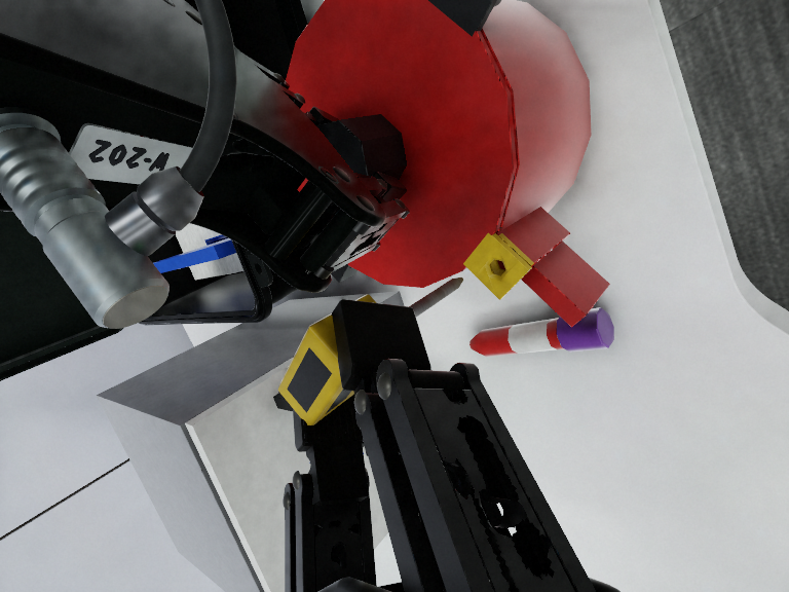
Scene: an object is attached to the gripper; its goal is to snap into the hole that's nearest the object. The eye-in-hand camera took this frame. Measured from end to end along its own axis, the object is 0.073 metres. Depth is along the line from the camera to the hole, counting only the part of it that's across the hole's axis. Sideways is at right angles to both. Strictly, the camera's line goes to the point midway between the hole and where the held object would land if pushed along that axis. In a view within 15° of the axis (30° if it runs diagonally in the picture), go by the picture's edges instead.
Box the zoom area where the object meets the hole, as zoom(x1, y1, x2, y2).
zoom(400, 210, 520, 330)
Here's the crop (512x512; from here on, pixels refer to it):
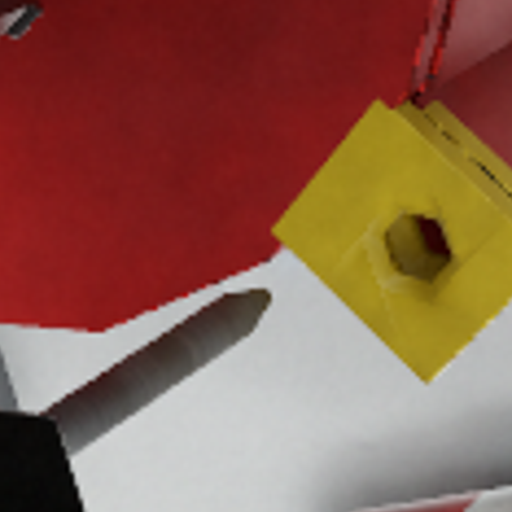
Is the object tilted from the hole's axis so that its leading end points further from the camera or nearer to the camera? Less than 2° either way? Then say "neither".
neither
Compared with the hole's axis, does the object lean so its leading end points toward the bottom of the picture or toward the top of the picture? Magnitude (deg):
1° down
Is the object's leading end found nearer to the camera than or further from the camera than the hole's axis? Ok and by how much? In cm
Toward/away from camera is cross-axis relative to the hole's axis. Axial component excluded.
0.43 cm further
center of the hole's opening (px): (410,252)
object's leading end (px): (265,295)
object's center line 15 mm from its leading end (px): (168,360)
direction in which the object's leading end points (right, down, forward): [0.61, -0.36, 0.71]
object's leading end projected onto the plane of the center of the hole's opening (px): (348,238)
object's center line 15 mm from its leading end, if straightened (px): (167,363)
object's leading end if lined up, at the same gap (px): (329,311)
